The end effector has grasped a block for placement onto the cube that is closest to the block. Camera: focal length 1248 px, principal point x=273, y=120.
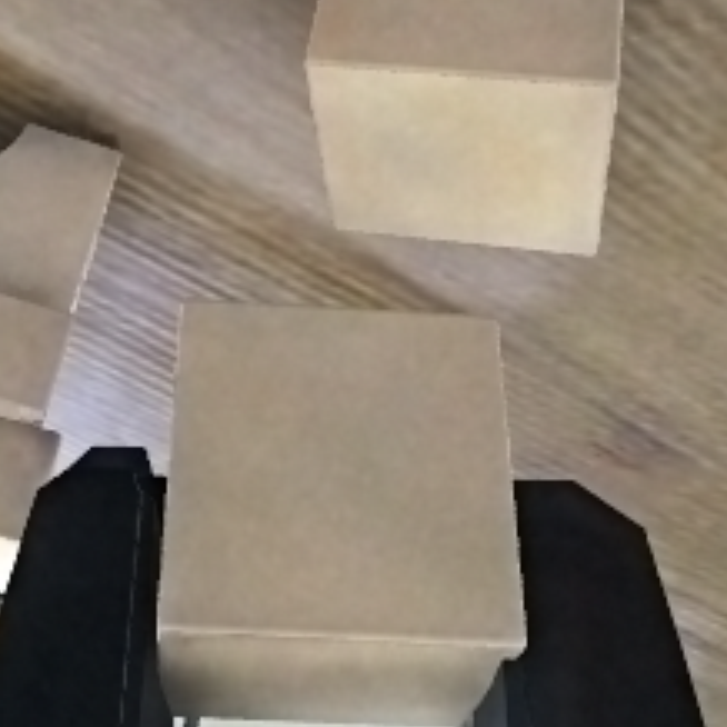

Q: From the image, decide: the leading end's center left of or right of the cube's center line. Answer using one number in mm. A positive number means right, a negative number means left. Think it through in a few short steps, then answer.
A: Leading end at x=325, y=370, cube at x=458, y=167
Gap along the axis ≈ 20.6 mm
Pushed straight on, it lands at x=356, y=201
Its miss has a component of 95.2 px left
Scale that way ≈ 9.45 px/mm
Offset = 95.2 / 9.45 = 10.1 mm
So: -10.1
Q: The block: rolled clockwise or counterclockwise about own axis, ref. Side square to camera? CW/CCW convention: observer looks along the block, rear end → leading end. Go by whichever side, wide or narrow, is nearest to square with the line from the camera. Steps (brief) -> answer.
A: Across its leading end, its midline runs from x=180, y=363 to x=468, y=377
Square to the camera, that would run from x=181, y=369 to x=470, y=371
So it's rolled about 5° clockwise
So: Clockwise
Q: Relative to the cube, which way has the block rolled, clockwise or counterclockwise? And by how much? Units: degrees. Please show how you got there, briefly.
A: Across its leading end, its midline runs from x=180, y=363 to x=468, y=377
Matched to the cube, that would run from x=183, y=375 to x=471, y=365
So it's rolled about 11° clockwise
So: Clockwise, 11°
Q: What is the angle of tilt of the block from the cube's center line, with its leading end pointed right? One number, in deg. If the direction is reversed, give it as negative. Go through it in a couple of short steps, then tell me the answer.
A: Leading end at x=325, y=370
20 mm back along its center line: x=325, y=573
If it were straight, that would be at x=288, y=569
The difference has a component of 37.1 px right
At about 11.07 px/mm, that's 37.1 / 11.07 = 3.4 mm
Its rear end leans asin(3.4 / 20) = 10° that way, so its leading end points left
So: -10
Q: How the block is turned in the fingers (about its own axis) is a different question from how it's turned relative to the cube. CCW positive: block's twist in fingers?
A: -5°
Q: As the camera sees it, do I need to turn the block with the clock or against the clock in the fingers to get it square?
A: against
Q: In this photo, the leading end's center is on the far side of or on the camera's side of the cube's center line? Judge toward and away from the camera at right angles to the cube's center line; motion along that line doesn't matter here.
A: Far side
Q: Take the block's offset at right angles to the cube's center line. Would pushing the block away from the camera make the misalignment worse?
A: Yes
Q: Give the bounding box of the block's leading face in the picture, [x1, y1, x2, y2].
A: [180, 291, 498, 435]
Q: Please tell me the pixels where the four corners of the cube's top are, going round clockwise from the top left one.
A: x=300, y=63, x=621, y=84, x=597, y=258, x=330, y=233
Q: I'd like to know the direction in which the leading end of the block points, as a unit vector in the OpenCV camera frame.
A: [0.03, -0.80, 0.60]
